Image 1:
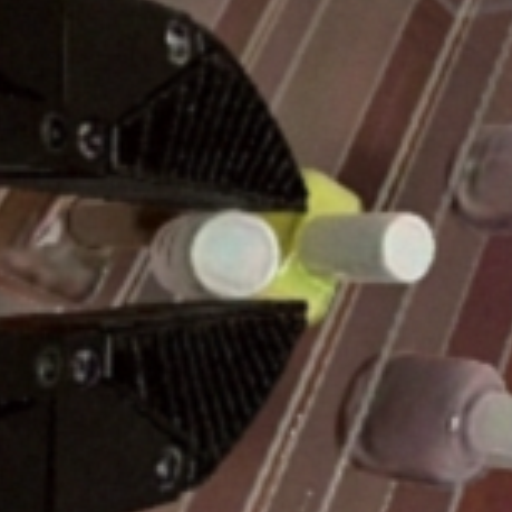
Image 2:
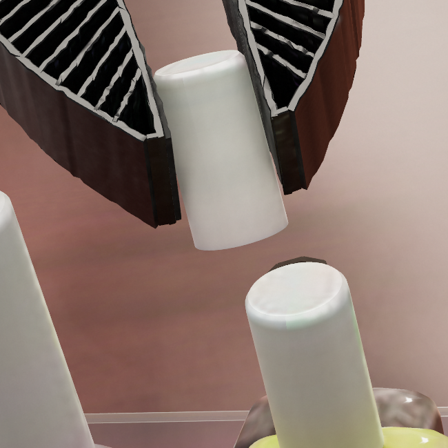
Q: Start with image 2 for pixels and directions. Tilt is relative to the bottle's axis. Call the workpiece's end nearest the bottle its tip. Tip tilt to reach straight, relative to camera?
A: 17° away from the camera.

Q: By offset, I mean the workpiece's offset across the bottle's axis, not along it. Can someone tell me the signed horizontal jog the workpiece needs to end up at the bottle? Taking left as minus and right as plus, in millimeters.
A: +7.3 mm

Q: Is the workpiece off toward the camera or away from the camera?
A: toward the camera
